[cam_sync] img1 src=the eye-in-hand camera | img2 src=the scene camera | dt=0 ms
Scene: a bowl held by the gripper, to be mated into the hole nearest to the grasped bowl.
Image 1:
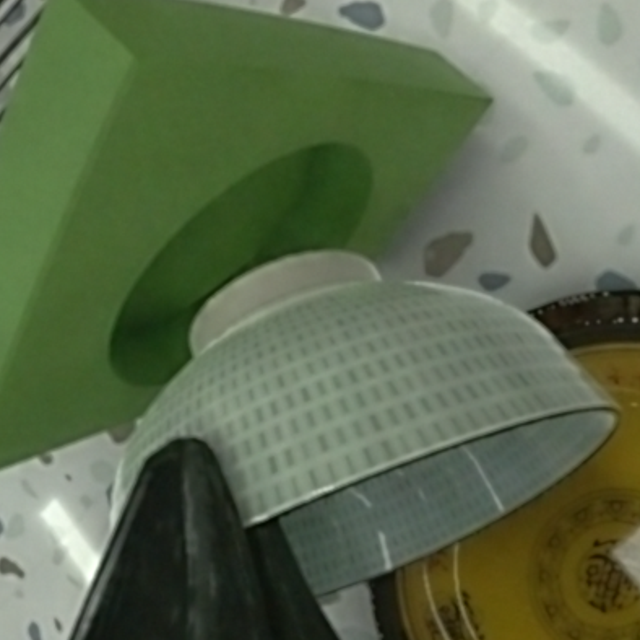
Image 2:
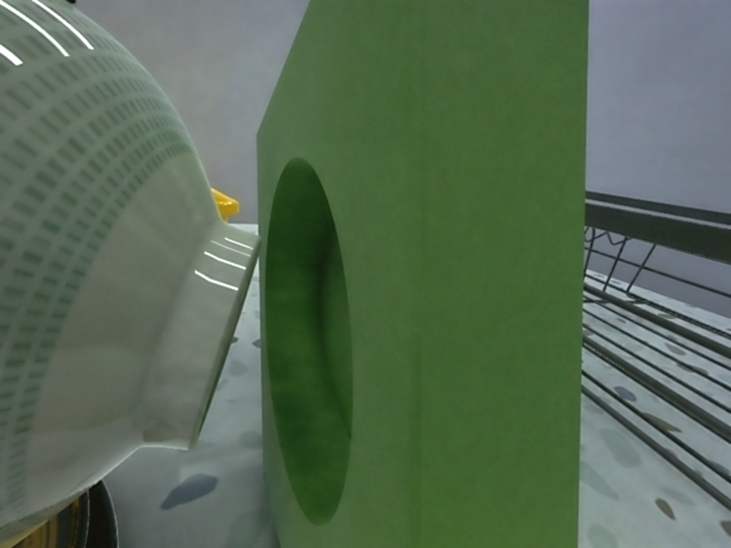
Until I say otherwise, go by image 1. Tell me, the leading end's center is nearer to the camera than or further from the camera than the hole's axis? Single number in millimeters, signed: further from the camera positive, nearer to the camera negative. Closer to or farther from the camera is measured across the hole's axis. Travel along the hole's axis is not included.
0
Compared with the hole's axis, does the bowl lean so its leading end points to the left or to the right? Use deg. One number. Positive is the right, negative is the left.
17
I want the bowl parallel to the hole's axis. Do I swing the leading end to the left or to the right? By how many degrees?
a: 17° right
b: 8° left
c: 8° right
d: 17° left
d
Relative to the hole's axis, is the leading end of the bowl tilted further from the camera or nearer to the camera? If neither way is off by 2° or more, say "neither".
Further
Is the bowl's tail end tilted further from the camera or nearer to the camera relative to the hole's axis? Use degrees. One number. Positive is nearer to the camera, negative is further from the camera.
10
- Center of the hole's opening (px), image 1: (249,274)
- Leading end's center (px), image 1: (285,312)
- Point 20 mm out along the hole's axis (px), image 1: (301,332)
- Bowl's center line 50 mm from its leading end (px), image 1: (363,505)
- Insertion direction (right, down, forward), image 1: [-0.62, -0.71, 0.35]
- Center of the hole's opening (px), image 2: (290,330)
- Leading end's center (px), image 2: (231,335)
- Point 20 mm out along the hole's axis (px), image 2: (200,338)
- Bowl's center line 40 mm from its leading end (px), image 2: (26,286)
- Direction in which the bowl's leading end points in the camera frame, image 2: [0.92, 0.29, 0.27]
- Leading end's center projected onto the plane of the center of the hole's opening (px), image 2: (290,330)
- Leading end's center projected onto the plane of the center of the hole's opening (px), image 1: (250,272)
